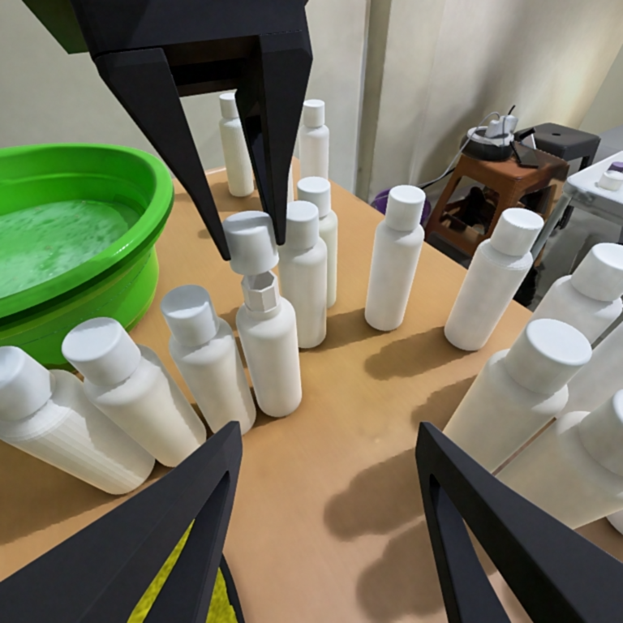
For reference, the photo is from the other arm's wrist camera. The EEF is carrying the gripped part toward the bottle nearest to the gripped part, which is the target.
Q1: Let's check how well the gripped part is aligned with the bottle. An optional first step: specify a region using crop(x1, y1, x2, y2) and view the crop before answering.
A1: crop(190, 180, 320, 310)
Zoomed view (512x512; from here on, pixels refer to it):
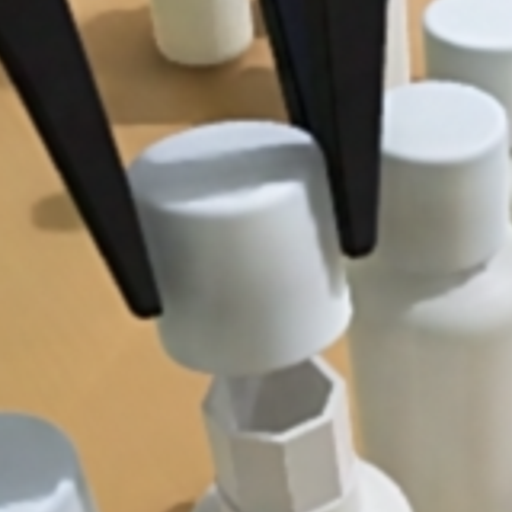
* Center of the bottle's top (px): [273, 394]
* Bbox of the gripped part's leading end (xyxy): [160, 275, 351, 378]
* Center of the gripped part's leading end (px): [256, 324]
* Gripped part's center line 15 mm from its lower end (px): [233, 220]
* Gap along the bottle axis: 12.5 mm
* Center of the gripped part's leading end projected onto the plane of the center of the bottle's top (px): [269, 395]
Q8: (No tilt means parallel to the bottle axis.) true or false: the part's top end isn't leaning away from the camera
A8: false
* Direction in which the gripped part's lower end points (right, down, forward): [0.08, 0.76, 0.64]
